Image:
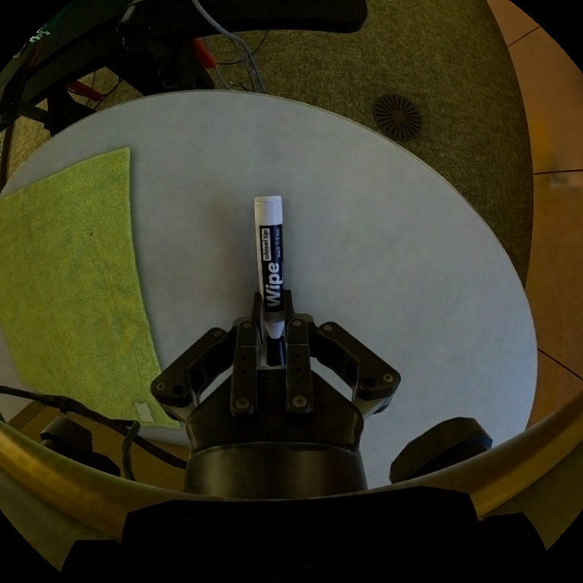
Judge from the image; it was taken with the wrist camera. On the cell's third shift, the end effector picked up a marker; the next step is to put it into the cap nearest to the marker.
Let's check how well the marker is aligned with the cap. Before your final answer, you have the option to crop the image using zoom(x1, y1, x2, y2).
zoom(230, 270, 330, 370)
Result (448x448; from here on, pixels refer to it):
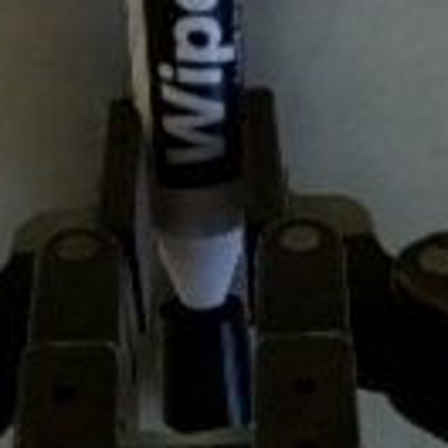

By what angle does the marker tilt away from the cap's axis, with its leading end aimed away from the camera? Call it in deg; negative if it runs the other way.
7

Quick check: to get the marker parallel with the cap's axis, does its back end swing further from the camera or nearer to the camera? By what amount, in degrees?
7° further

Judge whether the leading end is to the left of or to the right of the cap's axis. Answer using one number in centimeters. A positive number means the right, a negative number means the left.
0.04

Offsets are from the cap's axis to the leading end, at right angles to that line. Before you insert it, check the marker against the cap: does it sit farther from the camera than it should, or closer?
Closer

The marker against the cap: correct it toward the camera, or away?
away

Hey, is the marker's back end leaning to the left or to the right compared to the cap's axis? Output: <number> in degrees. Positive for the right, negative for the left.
0

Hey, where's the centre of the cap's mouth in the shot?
(202,307)

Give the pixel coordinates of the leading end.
(203,296)

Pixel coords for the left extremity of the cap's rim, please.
(162,310)

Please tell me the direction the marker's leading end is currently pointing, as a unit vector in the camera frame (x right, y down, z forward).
[0.03, 0.93, 0.37]

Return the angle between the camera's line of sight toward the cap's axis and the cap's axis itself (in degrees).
65

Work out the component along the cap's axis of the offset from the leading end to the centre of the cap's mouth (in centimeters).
0.37

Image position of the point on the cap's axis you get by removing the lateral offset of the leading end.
(200,289)

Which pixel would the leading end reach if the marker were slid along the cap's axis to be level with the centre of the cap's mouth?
(204,315)
